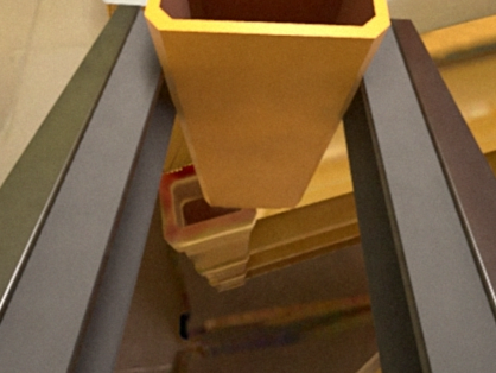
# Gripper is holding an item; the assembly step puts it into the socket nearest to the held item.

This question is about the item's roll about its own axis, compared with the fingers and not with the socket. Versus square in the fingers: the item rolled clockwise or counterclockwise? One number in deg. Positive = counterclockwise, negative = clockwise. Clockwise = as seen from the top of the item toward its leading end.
1
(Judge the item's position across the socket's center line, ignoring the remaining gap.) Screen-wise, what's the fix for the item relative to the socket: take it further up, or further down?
Take it further down on the screen.
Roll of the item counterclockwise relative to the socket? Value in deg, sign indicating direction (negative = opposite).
-16
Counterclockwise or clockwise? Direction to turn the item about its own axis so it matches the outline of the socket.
Counterclockwise
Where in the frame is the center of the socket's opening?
(206, 195)
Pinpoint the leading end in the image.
(252, 185)
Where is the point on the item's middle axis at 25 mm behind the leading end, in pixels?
(253, 169)
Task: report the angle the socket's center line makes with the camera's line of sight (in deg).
11
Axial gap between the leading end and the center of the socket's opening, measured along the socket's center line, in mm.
Can't tell exactly from nearly end-on: about 0 to 18 mm. A side view would help.
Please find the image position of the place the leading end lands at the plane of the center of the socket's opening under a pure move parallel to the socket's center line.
(252, 186)
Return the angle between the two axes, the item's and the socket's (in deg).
1
